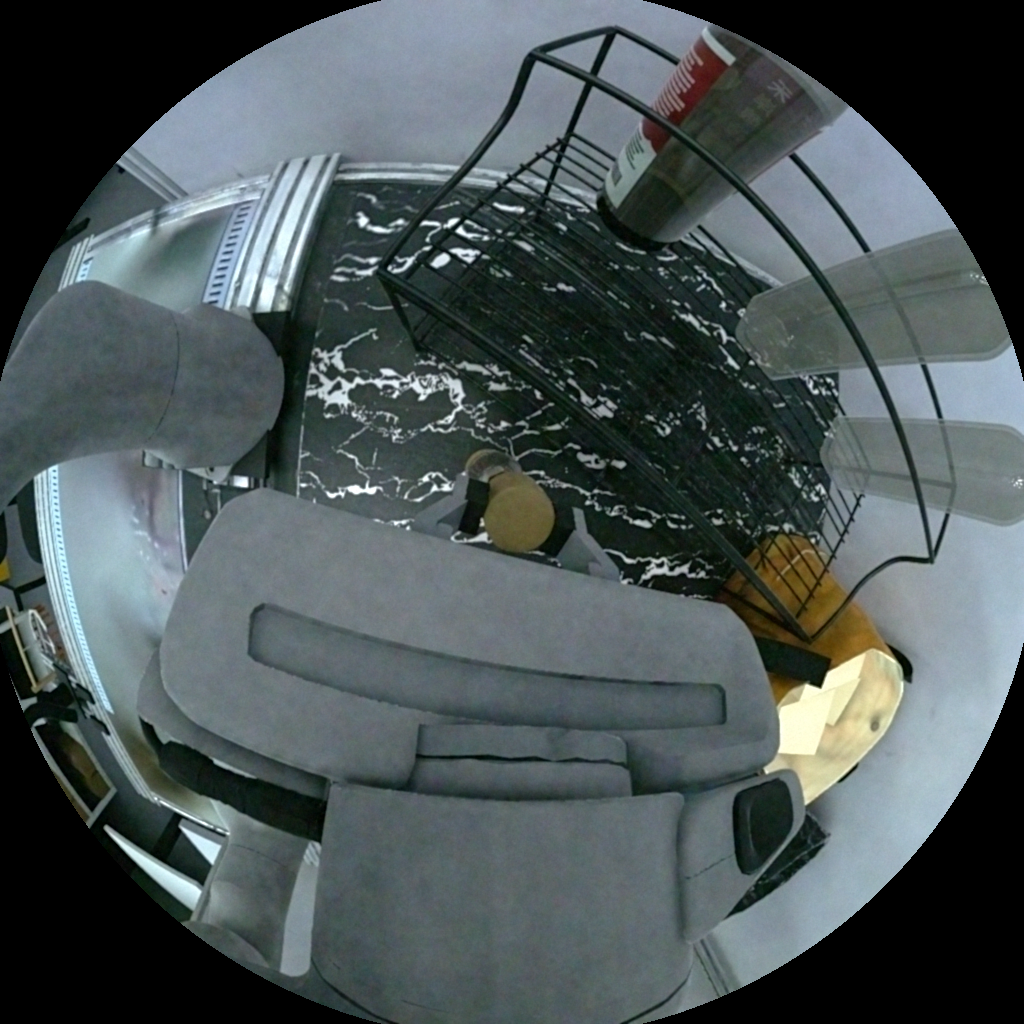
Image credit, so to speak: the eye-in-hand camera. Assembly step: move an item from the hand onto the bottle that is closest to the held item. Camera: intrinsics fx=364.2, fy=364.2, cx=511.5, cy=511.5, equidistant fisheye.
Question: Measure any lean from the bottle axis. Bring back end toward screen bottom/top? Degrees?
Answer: Toward screen top, 7°

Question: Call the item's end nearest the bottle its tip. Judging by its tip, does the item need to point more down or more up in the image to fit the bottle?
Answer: down

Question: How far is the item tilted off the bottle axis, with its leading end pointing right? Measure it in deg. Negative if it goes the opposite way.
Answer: 0

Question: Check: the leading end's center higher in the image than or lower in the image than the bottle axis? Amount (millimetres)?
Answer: Lower, 2.3 mm

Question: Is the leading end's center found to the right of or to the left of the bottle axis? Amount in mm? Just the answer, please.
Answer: Right, 1.7 mm

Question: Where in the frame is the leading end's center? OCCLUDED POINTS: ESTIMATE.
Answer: [511, 502]

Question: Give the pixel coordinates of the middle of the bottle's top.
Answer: [502, 490]

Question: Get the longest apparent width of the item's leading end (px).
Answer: 63 px

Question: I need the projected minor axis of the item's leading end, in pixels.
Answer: 59 px

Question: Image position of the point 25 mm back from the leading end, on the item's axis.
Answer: [519, 519]

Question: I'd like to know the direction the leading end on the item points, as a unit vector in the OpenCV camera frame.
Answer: [-0.13, -0.30, 0.95]

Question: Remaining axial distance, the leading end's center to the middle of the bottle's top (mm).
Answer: Hard to tell when looking along the axis: probably 24 to 44 mm. A look from the side would help.

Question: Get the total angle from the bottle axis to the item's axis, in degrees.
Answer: 7°
